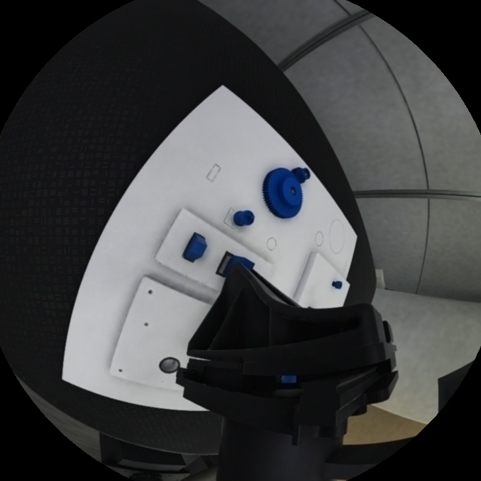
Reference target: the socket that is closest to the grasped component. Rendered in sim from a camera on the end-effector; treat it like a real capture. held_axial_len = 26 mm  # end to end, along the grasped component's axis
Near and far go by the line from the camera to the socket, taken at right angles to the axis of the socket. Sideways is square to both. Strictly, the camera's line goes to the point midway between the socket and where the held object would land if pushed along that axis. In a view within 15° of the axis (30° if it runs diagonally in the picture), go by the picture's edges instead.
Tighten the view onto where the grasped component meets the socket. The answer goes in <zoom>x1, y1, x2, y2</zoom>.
<zoom>180, 220, 280, 320</zoom>
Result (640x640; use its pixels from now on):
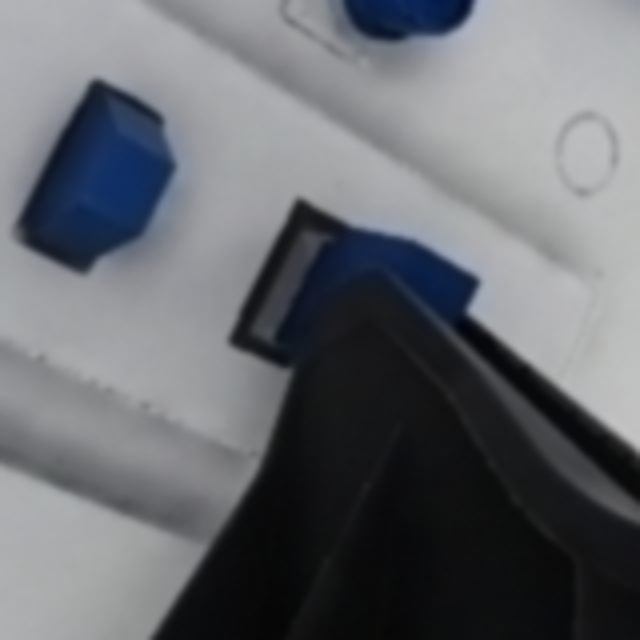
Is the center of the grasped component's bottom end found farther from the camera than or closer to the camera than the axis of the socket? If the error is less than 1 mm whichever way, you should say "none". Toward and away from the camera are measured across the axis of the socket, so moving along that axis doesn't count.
Farther
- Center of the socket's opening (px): (303, 290)
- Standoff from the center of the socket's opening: 2.3 mm
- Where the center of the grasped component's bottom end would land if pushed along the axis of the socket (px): (311, 299)
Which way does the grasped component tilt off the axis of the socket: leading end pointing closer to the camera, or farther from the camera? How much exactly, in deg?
2° farther
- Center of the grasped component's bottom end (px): (319, 301)
